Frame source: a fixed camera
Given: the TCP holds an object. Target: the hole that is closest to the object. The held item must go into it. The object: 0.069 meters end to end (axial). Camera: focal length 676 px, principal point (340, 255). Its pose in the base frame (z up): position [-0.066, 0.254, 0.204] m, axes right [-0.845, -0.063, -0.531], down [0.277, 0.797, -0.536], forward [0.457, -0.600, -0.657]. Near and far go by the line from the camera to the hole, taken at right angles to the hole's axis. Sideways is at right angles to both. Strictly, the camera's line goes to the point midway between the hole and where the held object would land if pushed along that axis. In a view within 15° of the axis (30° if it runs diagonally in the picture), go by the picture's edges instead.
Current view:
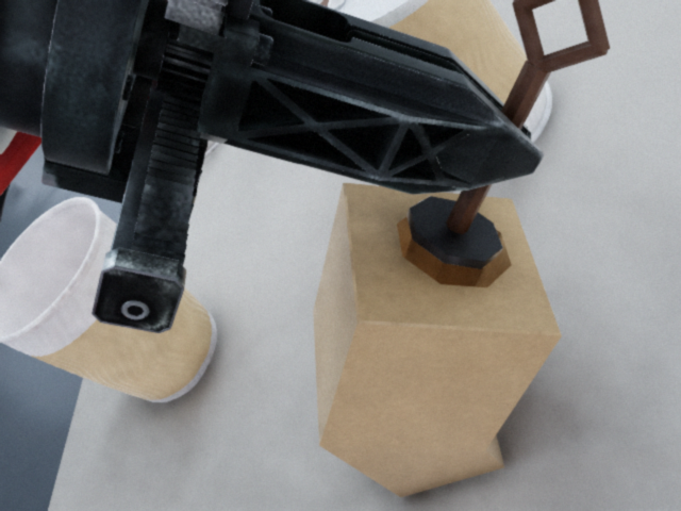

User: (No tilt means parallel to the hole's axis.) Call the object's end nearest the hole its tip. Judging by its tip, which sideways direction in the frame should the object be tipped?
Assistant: Right
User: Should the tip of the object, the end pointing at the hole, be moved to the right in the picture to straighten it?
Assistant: Yes
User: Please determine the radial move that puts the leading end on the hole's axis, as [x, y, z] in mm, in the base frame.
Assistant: [-1.2, -1.3, -1.3]
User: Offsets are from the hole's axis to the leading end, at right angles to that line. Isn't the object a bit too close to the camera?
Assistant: Yes
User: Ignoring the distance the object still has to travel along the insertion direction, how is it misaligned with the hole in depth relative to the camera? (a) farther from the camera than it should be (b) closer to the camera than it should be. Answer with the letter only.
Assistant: b
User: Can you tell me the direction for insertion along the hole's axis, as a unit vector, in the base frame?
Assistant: [0.66, 0.14, -0.74]
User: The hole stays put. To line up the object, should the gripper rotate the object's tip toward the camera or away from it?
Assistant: Rotate the tip 6.4° away from the camera.
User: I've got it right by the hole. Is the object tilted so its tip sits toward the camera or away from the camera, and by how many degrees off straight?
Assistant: Tip toward the camera, 6.4°
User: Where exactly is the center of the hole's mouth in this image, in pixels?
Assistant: (453, 244)
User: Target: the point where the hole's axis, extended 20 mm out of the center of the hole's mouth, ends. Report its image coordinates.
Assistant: (477, 186)
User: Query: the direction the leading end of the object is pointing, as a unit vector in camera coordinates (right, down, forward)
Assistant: [-0.28, 0.73, 0.63]
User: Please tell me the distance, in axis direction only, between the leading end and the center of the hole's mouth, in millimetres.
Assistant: 4 mm
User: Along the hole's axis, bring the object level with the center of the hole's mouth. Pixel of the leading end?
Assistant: (447, 246)
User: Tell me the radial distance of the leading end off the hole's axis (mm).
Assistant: 2 mm
